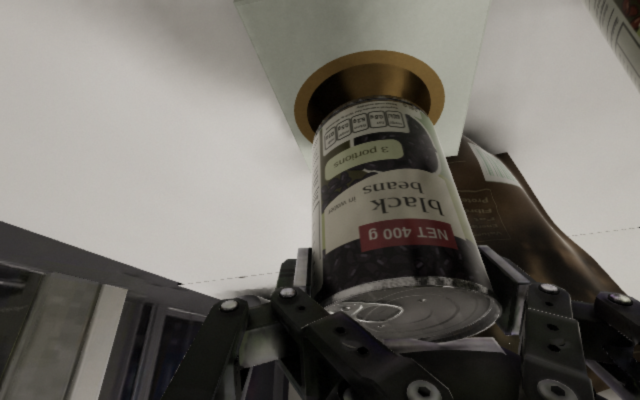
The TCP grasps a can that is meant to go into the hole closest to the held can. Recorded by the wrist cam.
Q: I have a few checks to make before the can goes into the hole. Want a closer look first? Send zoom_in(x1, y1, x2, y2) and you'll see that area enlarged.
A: zoom_in(180, 0, 570, 390)
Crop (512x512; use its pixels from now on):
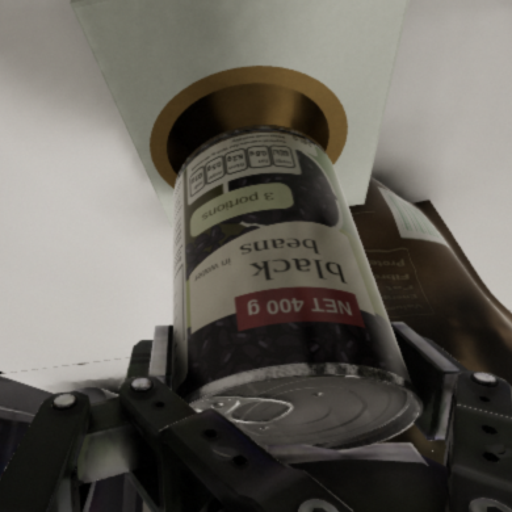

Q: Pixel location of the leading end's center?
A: (252, 191)

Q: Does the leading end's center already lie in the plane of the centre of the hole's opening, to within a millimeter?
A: no

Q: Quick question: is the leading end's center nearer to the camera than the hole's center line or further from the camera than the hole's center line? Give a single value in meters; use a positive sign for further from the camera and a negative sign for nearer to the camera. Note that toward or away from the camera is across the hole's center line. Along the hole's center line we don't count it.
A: 0.0062

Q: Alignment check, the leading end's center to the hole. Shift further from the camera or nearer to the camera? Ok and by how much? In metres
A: 0.0062 m nearer

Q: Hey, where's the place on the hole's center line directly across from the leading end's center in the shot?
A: (249, 183)

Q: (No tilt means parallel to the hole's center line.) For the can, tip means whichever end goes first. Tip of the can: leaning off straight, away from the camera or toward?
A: Away

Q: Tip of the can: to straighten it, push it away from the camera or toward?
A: Toward

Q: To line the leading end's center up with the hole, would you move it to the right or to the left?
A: left

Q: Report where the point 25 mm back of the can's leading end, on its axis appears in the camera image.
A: (259, 231)

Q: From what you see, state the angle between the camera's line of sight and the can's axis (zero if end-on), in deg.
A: 43

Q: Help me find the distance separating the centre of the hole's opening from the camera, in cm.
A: 21.6 cm

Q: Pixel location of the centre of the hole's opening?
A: (246, 149)

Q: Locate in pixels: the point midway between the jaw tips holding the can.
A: (270, 341)

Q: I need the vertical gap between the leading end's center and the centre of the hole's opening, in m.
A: 0.0201

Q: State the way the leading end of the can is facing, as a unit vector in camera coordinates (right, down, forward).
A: [-0.02, -0.78, 0.63]

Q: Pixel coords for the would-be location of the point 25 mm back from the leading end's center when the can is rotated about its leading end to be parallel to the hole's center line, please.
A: (256, 238)

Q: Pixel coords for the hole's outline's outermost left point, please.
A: (168, 159)

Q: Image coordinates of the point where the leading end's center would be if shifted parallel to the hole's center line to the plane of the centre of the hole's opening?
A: (249, 158)
